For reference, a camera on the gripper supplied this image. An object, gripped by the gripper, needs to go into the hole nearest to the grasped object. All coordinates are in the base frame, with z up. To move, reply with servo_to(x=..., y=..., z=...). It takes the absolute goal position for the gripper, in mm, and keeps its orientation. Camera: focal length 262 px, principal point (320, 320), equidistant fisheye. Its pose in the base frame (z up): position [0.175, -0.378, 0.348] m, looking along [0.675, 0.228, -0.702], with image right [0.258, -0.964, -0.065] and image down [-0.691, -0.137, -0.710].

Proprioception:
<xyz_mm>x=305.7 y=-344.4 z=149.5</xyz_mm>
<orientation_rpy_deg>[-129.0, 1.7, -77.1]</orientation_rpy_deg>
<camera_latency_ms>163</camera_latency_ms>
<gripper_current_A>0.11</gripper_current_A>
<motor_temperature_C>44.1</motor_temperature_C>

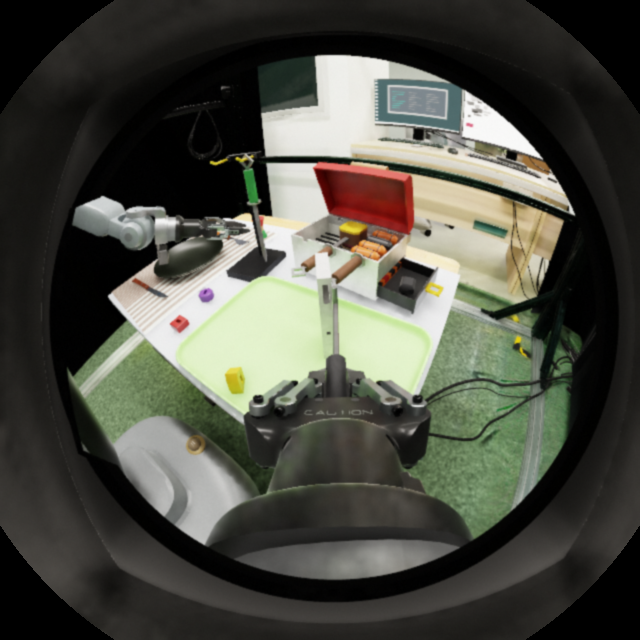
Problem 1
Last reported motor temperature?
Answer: 44.1 C
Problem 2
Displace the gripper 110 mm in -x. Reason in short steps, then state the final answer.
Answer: Now at x=305.7 y=-344.4 z=149.5
Move by x=-110.0 y=0.0 z=0.0
x: 305.7 - 110.0 = 195.7
y: -344.4 + 0.0 = -344.4
z: 149.5 + 0.0 = 149.5
Answer: servo_to(x=195.7, y=-344.4, z=149.5)
